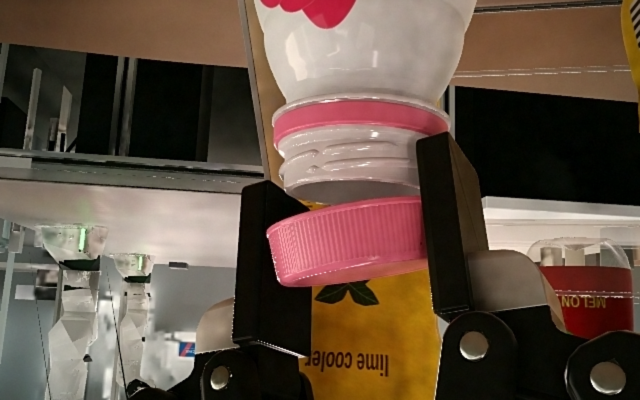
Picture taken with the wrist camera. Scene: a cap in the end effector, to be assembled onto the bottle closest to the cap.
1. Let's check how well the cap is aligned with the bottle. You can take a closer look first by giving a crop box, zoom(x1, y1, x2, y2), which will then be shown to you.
zoom(180, 30, 520, 370)
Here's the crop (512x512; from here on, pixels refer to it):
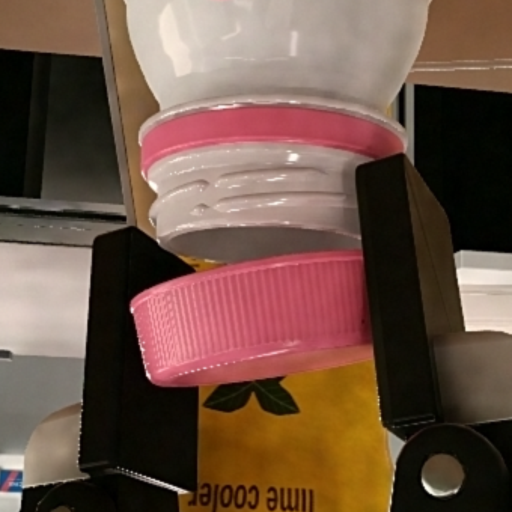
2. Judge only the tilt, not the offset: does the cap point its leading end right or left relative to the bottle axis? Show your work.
Leading end at (269, 285)
10 mm back along its center line: (280, 353)
If it were straight, that would be at (267, 354)
The difference has a component of 12.7 px right
At about 6.94 px/mm, that's 12.7 / 6.94 = 1.8 mm
Its tail end leans asin(1.8 / 10) = 10° that way, so its leading end points left
Answer: Left
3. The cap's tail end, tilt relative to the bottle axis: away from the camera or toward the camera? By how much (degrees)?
Toward, 1°
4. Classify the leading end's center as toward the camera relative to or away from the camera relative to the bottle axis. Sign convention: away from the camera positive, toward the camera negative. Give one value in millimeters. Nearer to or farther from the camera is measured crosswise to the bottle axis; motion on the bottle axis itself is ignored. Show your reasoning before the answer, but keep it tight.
Leading end at (269, 285), bottle at (268, 248)
Gap along the axis ≈ 6.5 mm
Pushed straight on, it lands at (270, 242)
Its miss has a component of 6.2 px toward the camera
Scale that way ≈ 1.3 px/mm
Offset = 6.2 / 1.3 = 4.8 mm
Answer: -4.8
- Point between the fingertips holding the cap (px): (267, 213)
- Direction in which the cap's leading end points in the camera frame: [-0.14, -0.97, 0.22]
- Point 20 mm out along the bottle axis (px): (265, 379)
